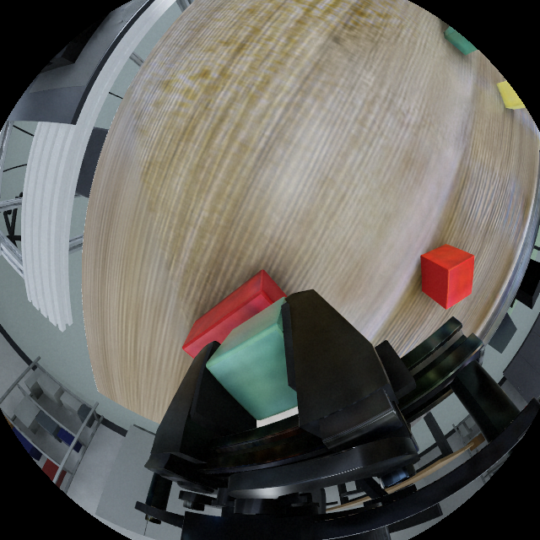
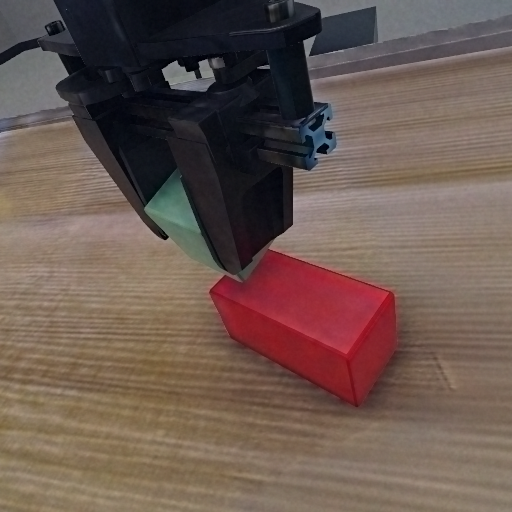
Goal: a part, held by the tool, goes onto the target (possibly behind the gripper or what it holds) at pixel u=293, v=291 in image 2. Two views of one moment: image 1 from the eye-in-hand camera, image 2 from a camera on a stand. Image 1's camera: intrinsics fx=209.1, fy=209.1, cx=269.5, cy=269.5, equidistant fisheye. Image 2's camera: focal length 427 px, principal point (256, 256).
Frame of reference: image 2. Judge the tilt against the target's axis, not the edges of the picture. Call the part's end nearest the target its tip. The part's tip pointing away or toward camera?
away
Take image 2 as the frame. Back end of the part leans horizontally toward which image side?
Left
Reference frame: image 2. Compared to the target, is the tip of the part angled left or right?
Right.
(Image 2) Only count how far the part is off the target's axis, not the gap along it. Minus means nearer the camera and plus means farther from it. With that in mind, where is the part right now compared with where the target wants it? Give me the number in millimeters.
+20.9 mm
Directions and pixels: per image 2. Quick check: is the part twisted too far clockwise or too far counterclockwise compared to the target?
clockwise
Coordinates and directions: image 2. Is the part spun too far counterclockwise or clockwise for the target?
Clockwise
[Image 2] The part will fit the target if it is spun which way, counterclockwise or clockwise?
counterclockwise
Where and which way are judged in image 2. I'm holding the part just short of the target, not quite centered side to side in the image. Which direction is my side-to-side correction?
Rightward.
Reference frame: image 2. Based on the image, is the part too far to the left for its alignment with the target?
Yes
